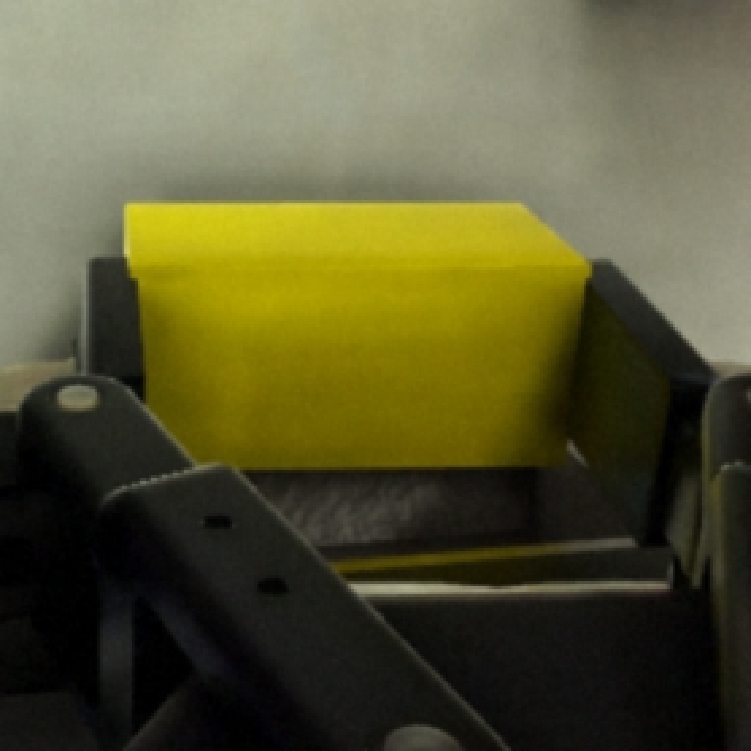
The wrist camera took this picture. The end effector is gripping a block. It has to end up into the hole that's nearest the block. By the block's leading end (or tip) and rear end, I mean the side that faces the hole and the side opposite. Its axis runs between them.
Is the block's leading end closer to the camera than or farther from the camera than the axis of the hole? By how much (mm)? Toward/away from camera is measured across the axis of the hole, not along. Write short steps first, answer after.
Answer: Leading end at [330, 422], hole at [377, 491]
Gap along the axis ≈ 3.8 mm
Pushed straight in, it lands at [329, 446]
Its miss has a component of 41.3 px farther from the camera
Scale that way ≈ 3.15 px/mm
Offset = 41.3 / 3.15 = 13.1 mm
=> 13.1 mm farther

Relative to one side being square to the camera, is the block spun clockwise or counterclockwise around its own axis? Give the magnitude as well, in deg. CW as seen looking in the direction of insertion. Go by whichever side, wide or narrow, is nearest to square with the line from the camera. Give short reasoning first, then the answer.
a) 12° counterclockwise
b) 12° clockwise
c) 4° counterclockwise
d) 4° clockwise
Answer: Across its leading end, its midline runs from [125, 424] to [531, 420]
Square to the camera, that would run from [129, 406] to [541, 439]
So it's rolled about 12° counterclockwise
=> a

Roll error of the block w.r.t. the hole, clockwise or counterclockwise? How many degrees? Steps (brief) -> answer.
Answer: Across its leading end, its midline runs from [125, 424] to [531, 420]
Matched to the hole, that would run from [127, 435] to [522, 409]
So it's rolled about 7° clockwise
=> 7° clockwise

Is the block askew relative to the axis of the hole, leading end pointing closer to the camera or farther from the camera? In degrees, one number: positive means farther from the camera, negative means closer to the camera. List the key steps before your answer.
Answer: If it were straight, the block would be seen about 66° from end-on
It's seen about 64° from end-on
Its rear end leans 66 - 64 = 2° closer to the camera, so its leading end points farther from the camera
=> 2

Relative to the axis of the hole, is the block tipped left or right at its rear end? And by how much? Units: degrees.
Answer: 1° right

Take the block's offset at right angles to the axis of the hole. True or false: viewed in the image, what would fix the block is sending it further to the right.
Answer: True

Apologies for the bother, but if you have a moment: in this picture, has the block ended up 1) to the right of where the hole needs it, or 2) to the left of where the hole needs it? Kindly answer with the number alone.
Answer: 2
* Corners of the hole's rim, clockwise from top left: [126, 453], [541, 425], [661, 534], [165, 576]
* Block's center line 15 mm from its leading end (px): [336, 326]
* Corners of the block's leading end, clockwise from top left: [123, 382], [501, 378], [567, 468], [128, 473]
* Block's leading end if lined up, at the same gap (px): [378, 466]
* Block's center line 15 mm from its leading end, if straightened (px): [335, 325]
